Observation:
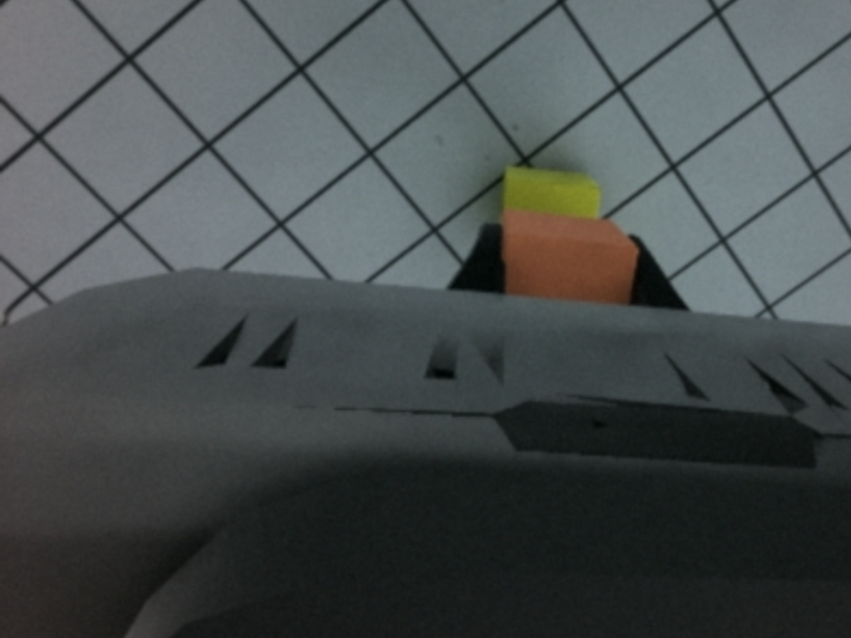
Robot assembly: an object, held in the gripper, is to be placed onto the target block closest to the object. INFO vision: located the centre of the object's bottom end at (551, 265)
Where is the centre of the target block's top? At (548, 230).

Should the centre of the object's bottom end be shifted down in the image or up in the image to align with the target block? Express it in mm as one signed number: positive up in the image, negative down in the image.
5.2

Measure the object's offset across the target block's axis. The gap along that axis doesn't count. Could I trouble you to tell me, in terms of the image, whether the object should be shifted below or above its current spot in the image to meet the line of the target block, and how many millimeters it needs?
Above, 5.2 mm

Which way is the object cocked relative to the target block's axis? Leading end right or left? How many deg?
Left, 1.5 degrees

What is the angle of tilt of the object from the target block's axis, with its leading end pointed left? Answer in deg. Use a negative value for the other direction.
1.5
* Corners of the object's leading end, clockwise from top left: (502, 207), (613, 219), (597, 320), (491, 311)
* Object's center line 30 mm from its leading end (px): (563, 298)
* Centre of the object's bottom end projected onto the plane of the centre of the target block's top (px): (546, 245)
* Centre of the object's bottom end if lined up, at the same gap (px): (553, 249)
